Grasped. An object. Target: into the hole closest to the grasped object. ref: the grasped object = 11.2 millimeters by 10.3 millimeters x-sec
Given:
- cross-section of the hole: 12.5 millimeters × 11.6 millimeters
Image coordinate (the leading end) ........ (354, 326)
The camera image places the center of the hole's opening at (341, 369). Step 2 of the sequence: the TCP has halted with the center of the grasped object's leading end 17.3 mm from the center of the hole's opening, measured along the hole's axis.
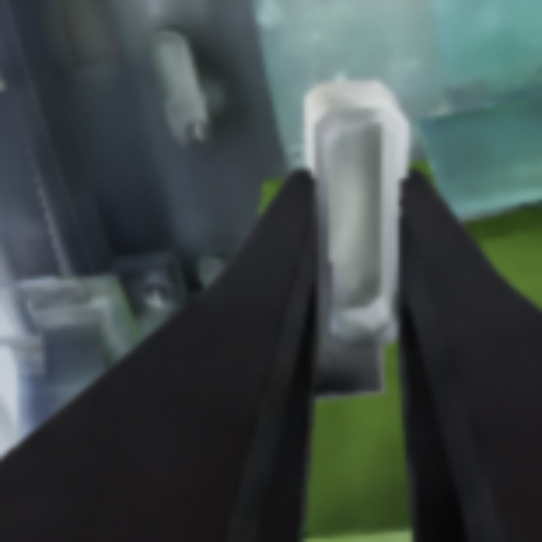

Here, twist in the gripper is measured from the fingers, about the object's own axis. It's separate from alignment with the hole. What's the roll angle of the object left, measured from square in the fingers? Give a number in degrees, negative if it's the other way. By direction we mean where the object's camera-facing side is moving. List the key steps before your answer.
Across its leading end, its midline runs from (318, 330) to (391, 322)
Square in the fingers, that would run from (317, 326) to (392, 326)
So it's rolled about 9° right
=> -9

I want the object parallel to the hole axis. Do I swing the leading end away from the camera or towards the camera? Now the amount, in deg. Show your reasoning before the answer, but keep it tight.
If it were straight, the object would be seen about 49° from end-on
It's seen about 52° from end-on
Its tail end leans 52 - 49 = 3° away from the camera, so its leading end points towards the camera
=> 3° away

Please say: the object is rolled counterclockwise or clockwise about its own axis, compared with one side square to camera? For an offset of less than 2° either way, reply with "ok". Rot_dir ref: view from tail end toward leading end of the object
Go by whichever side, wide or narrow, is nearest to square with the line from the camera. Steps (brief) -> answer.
Across its leading end, its midline runs from (318, 330) to (391, 322)
Square to the camera, that would run from (317, 326) to (392, 326)
So it's rolled about 10° counterclockwise
=> counterclockwise

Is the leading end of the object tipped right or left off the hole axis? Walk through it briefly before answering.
Leading end at (354, 326)
30 mm back along its center line: (354, 136)
If it were straight, that would be at (320, 146)
The difference has a component of 36.1 px right
At about 8.04 px/mm, that's 36.1 / 8.04 = 4.5 mm
Its tail end leans asin(4.5 / 30) = 9° that way, so its leading end points left
=> left

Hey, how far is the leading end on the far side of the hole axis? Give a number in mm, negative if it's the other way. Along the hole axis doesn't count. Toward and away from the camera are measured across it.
-9.8

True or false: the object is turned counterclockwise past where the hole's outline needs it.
True

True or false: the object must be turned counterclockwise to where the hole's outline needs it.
False
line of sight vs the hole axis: 46°
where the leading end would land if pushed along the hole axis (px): (370, 408)
